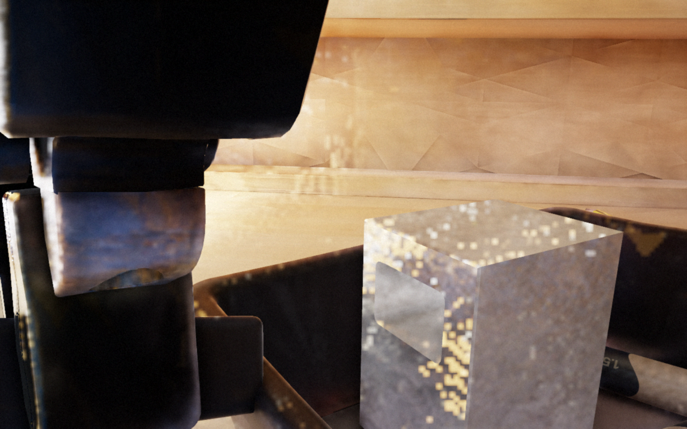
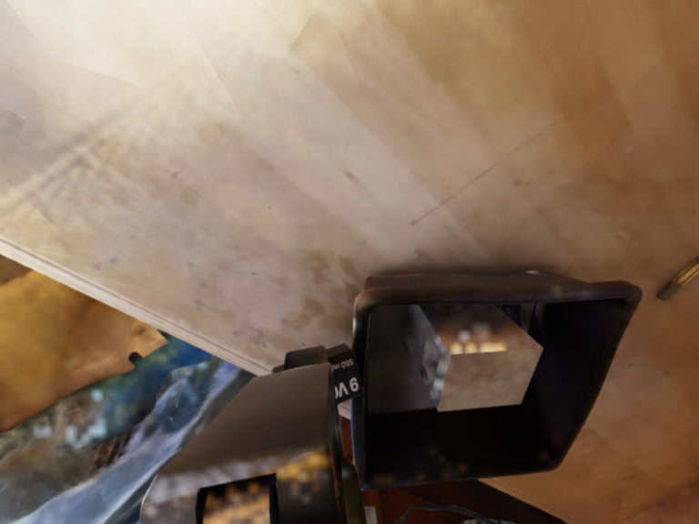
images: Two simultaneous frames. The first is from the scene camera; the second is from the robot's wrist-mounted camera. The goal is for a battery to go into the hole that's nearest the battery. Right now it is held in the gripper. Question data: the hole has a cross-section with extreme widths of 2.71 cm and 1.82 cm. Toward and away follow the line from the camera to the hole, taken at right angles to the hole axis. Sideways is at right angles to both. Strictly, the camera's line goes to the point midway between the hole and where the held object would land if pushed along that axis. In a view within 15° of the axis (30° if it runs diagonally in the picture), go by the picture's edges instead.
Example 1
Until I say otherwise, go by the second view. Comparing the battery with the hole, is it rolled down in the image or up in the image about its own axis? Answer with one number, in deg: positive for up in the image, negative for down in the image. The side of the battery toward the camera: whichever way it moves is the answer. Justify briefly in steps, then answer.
Across its leading end, its midline runs from [349, 345] to [359, 388]
Matched to the hole, that would run from [353, 350] to [356, 382]
So it's rolled about 24° up in the image
Answer: +24
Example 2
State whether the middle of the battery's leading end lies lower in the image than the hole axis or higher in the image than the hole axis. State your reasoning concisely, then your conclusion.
Leading end at [354, 366], hole at [430, 357]
Gap along the axis ≈ 46.1 mm
Pushed straight in, it lands at [430, 361]
Its miss has a component of 4.0 px down in the image
Scale that way ≈ 1.79 px/mm
Offset = 4.0 / 1.79 = 2.2 mm
Answer: Lower
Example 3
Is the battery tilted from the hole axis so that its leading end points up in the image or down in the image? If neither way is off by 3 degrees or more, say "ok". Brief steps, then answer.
Leading end at [354, 366]
10 mm back along its center line: [338, 373]
If it were straight, that would be at [337, 368]
The difference has a component of 4.9 px down in the image
At about 1.88 px/mm, that's 4.9 / 1.88 = 2.6 mm
Its tail end leans asin(2.6 / 10) = 15° that way, so its leading end points up in the image
Answer: Up
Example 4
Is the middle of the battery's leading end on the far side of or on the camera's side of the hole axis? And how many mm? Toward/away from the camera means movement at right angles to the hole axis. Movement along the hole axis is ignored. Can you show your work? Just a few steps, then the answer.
The second view: leading end at [354, 366], hole at [430, 357]
The first view: leading end at [232, 362], hole at [406, 309]
Let g be the gap along the axis, d the offset away from the second view's camera, and s the offset downward in the second view
s ≈ 2.3 mm
In the second view it looks 43.4 mm out along the axis: 0.93 g + 0.37 d = 43.4
In the first view it looks 0.9 mm across the axis (down is positive): 0.97 d - 0.25 s = 0.9
Solving: g = 46.1 mm, d = 1.5 mm
Answer: 1.5 mm to the far side
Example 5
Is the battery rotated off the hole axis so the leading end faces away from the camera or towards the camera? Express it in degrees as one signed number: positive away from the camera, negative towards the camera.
+7
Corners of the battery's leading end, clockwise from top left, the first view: [204, 321], [266, 315], [267, 412], [202, 401]
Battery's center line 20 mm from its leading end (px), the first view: [129, 369]
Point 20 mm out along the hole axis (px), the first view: [337, 328]
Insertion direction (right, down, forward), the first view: [0.85, -0.12, 0.51]
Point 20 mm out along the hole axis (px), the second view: [398, 359]
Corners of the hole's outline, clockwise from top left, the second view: [428, 329], [440, 350], [433, 386], [422, 363]
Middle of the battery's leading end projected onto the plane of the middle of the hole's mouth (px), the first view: [413, 311]
